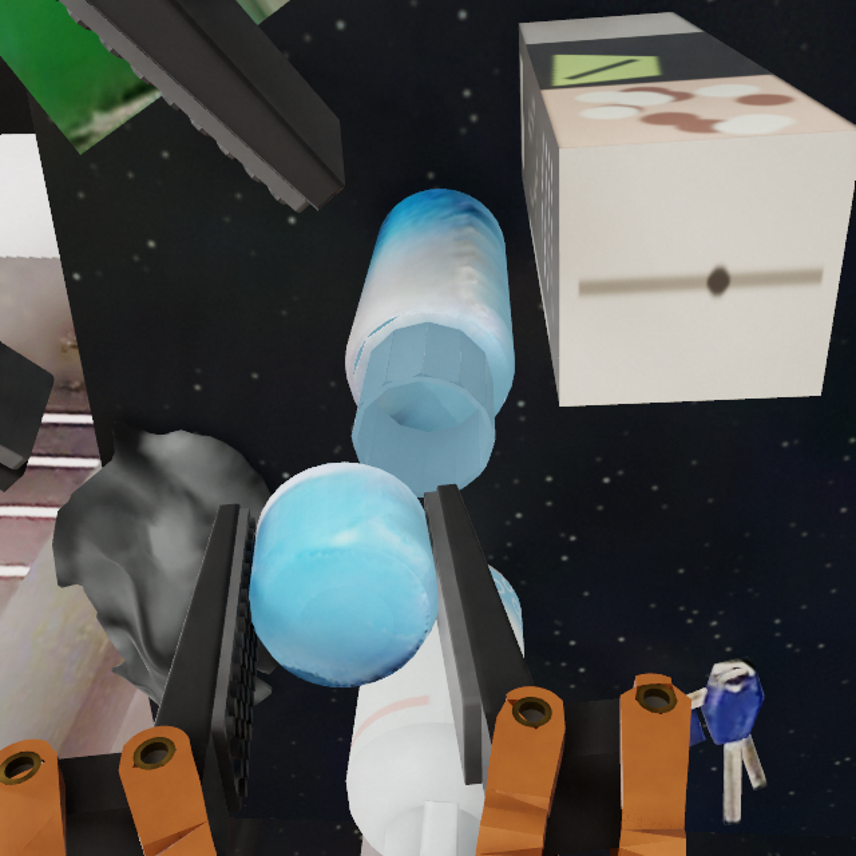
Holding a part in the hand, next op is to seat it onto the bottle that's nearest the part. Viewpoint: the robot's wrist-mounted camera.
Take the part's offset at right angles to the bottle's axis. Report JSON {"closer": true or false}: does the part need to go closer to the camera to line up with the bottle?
{"closer": true}

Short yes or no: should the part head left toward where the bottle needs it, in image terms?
No

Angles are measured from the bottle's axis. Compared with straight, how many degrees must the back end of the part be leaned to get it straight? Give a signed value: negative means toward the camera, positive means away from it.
+8°

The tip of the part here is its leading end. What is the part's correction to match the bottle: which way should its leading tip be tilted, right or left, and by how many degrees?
Right, 7 degrees

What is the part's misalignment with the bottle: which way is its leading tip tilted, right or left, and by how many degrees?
Left, 7 degrees
